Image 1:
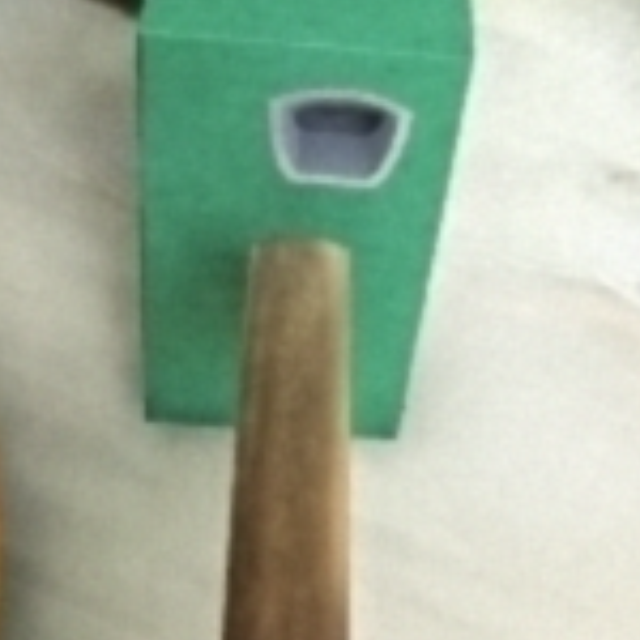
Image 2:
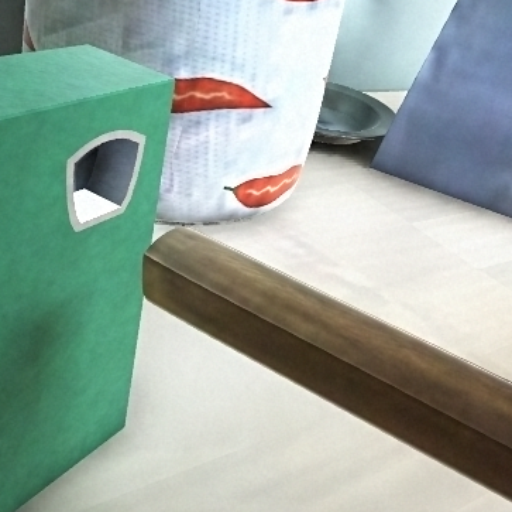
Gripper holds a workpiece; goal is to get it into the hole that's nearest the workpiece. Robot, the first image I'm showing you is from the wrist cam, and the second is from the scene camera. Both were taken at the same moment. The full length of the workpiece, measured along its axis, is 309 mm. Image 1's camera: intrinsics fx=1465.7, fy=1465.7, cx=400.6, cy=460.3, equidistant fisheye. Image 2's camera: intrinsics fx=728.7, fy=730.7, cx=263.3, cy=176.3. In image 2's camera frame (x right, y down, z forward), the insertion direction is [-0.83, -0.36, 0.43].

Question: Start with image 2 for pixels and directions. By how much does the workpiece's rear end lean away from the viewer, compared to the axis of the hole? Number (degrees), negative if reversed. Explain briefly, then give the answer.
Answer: Leading end at (163, 259)
50 mm back along its center line: (408, 390)
If it were straight, that would be at (408, 391)
The difference has a component of 0.6 px away from the viewer
At about 1.03 px/mm, that's 0.6 / 1.03 = 0.6 mm
Its rear end leans asin(0.6 / 50) = 1° that way, so its leading end points toward the viewer
=> +1
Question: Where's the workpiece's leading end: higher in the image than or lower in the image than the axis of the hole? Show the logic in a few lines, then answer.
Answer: Leading end at (163, 259), hole at (105, 178)
Gap along the axis ≈ 20.0 mm
Pushed straight in, it lands at (85, 218)
Its miss has a component of 44.4 px toward the bottom of the picture
Scale that way ≈ 5.1 px/mm
Offset = 44.4 / 5.1 = 8.7 mm
=> Lower
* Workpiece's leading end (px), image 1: (299, 263)
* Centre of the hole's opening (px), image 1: (337, 138)
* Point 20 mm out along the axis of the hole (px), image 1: (333, 230)
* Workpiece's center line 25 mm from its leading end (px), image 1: (292, 396)
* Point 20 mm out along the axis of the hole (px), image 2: (183, 217)
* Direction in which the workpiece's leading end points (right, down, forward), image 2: [-0.83, -0.36, 0.42]
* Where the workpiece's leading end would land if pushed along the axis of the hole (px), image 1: (305, 171)
